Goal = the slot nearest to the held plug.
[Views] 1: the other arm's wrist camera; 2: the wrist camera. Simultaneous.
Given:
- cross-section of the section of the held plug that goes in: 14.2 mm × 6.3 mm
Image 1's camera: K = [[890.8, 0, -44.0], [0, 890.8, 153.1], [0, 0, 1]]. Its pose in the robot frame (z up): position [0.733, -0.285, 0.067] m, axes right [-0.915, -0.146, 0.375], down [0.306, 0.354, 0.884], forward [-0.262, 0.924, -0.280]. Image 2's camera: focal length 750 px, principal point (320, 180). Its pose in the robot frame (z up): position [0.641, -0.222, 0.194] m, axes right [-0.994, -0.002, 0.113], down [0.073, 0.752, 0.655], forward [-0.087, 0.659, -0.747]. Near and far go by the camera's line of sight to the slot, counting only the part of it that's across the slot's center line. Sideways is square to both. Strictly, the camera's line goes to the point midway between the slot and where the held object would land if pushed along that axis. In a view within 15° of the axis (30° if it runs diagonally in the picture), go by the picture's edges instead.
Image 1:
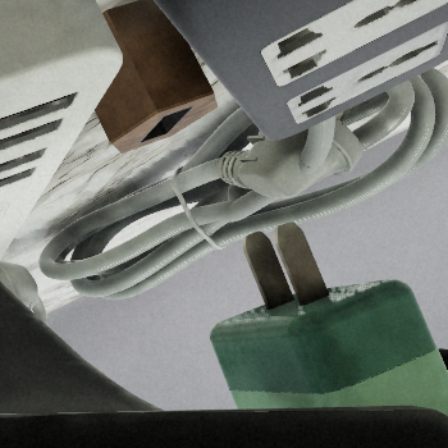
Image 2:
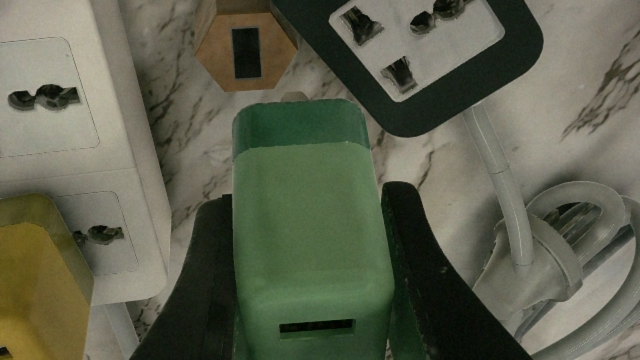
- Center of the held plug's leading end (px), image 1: (267, 228)
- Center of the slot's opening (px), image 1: (165, 125)
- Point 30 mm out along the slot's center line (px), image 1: (230, 253)
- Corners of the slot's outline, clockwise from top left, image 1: (164, 116), (193, 106), (166, 133), (139, 142)
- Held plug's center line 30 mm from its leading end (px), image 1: (324, 369)
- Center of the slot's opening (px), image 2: (246, 53)
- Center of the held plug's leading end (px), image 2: (294, 113)
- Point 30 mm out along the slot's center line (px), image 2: (251, 123)
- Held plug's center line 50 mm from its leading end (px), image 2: (311, 298)
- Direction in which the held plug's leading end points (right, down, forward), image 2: [-0.09, -0.75, 0.66]
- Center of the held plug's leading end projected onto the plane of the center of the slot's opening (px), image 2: (285, 50)
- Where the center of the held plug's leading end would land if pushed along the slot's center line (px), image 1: (205, 110)
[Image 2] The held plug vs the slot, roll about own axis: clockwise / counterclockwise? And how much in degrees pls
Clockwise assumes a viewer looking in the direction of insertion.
Counterclockwise, 0.8 degrees
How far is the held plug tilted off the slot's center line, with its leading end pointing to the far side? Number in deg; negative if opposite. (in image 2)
-7.5
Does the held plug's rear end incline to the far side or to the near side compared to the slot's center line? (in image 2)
Far side
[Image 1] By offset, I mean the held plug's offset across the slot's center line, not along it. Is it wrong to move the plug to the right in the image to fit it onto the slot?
Yes
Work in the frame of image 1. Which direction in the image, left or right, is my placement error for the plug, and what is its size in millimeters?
Right, 8.8 mm
